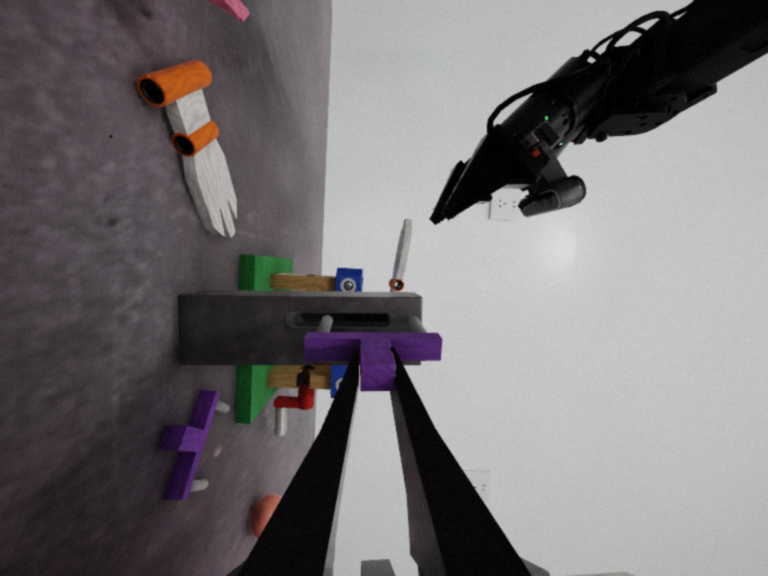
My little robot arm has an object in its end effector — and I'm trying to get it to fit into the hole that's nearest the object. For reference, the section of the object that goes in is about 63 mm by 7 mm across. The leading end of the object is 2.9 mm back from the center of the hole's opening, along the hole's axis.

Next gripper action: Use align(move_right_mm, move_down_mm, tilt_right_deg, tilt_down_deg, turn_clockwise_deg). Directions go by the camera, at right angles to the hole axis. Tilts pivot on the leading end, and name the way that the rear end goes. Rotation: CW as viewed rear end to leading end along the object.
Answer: align(-19.1, 2.1, -3, -8, -1)
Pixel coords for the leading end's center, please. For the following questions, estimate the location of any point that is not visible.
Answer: (370, 317)
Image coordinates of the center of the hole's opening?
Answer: (342, 319)
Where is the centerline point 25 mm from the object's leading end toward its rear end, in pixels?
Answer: (372, 330)
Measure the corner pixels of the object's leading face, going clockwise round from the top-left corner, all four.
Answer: (325, 314), (414, 315), (414, 320), (325, 319)
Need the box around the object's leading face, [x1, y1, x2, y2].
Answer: [325, 314, 414, 320]
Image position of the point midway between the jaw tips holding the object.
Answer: (374, 349)
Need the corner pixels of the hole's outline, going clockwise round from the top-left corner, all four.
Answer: (293, 312), (390, 313), (390, 327), (293, 326)
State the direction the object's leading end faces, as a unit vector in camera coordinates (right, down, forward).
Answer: [-0.08, -0.21, 0.98]
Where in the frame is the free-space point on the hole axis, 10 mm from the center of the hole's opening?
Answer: (340, 322)
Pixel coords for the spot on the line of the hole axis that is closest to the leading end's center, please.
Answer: (342, 320)
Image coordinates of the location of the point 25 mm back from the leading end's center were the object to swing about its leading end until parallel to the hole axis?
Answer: (370, 324)
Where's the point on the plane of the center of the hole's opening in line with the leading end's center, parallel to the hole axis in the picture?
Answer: (370, 316)
